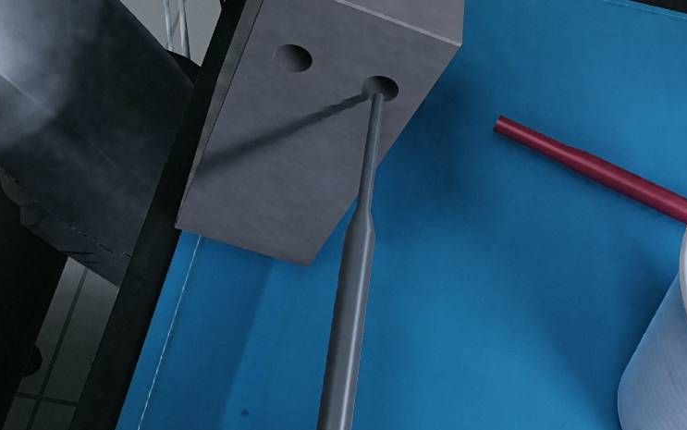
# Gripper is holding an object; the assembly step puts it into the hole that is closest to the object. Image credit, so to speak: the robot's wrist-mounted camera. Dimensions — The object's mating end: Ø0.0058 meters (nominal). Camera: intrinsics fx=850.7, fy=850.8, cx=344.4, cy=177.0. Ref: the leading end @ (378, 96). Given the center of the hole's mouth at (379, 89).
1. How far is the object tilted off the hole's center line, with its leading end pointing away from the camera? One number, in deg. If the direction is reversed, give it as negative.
-4

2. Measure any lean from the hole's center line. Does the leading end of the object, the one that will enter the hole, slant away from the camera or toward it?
toward
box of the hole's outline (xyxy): [360, 75, 398, 102]
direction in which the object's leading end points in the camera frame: [0.13, -0.83, 0.54]
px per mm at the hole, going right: 4.8
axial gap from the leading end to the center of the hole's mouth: 1.9 mm
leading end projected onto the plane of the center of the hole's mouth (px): (379, 89)
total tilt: 4°
